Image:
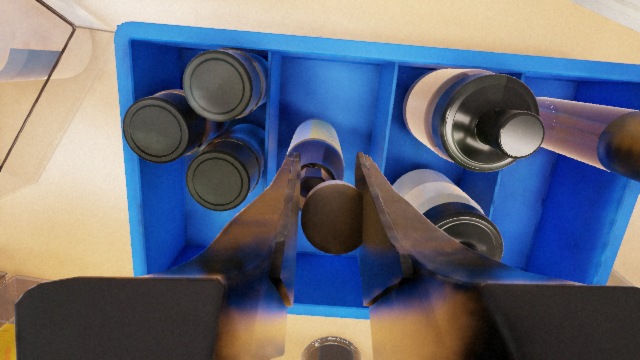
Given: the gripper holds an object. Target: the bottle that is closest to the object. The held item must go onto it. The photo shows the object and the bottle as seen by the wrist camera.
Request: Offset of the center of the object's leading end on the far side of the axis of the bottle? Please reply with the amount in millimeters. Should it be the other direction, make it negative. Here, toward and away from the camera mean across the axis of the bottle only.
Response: -1
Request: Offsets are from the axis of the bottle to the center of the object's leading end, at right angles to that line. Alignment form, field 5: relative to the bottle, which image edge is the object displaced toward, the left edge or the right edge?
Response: Right edge
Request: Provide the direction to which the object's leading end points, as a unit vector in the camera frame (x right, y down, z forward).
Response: [0.00, -0.07, 1.00]
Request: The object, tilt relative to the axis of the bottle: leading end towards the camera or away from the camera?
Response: away
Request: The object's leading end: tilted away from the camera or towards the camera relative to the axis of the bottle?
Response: away
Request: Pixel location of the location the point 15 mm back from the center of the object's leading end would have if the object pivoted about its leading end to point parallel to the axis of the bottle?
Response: (336,226)
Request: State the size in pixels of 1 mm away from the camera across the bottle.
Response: 1.9
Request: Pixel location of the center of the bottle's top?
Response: (312,195)
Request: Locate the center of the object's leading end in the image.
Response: (334,211)
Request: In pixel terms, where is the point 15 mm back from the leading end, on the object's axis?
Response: (336,218)
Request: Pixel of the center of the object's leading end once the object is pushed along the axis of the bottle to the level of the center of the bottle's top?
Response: (332,193)
